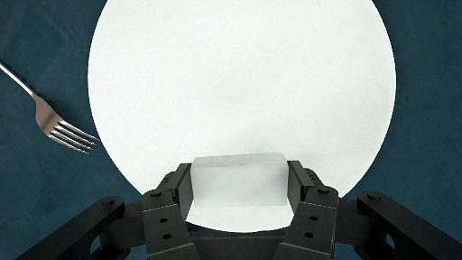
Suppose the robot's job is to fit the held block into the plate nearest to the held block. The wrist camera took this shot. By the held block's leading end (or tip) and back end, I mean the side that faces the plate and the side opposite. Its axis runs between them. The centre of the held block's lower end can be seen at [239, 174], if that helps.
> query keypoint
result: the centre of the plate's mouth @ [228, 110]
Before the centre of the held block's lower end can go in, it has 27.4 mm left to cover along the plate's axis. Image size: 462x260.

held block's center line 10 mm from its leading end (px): [239, 184]
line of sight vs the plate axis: 18°
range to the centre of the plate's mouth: 17.6 cm
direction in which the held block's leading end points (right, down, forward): [0.03, -0.42, 0.91]
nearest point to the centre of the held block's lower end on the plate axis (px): [221, 123]
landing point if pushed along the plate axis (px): [244, 155]
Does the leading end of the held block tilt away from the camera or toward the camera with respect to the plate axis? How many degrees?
toward, 2°
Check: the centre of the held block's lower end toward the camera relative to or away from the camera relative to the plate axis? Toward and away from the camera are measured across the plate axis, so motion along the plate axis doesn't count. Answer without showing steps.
away
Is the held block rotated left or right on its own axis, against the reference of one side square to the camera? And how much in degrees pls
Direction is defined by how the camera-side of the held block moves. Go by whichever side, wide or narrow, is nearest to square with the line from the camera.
left, 2°
